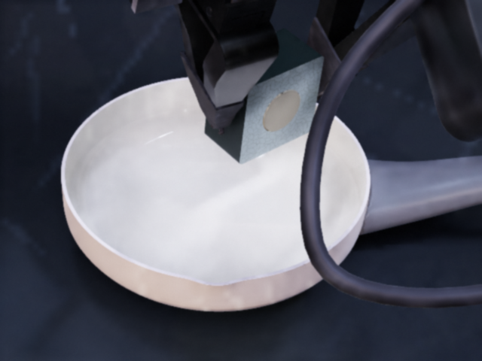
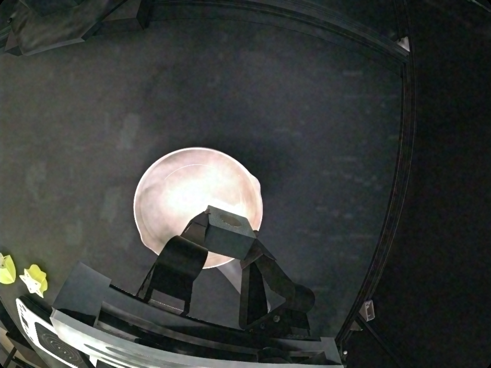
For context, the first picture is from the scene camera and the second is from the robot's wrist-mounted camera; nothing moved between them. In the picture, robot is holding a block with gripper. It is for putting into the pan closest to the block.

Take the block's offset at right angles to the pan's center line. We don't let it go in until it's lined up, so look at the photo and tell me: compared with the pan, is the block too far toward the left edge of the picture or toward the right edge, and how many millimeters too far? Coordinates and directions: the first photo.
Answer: Toward the right edge, 16.1 mm

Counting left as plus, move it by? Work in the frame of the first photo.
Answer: 16.1 mm

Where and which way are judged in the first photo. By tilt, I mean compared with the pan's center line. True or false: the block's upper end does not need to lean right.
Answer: true

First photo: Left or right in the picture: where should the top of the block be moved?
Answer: Left

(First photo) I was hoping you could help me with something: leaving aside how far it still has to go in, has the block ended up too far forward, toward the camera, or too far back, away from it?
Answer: back

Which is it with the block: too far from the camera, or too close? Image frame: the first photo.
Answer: Too far from the camera, 17.8 mm.

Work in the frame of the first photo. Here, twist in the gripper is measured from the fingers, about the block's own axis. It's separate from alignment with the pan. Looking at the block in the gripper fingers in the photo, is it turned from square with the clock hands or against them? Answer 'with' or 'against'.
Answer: against

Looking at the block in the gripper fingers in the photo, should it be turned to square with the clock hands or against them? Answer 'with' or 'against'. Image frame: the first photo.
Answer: with

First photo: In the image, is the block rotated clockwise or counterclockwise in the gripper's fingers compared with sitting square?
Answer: counterclockwise
